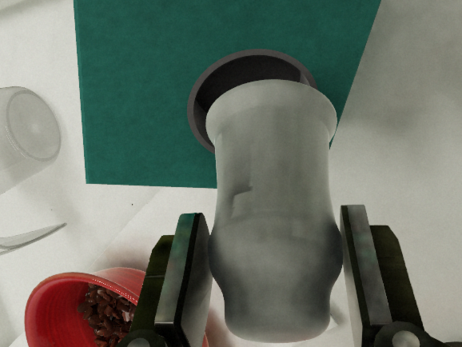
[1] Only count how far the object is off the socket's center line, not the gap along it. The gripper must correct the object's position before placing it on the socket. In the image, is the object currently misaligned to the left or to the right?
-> To the right
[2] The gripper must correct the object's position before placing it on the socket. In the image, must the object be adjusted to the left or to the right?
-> To the left
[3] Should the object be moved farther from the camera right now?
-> Yes
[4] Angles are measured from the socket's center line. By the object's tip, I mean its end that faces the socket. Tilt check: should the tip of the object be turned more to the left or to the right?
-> left
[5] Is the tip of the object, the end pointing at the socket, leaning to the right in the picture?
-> Yes
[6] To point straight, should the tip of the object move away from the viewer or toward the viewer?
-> away
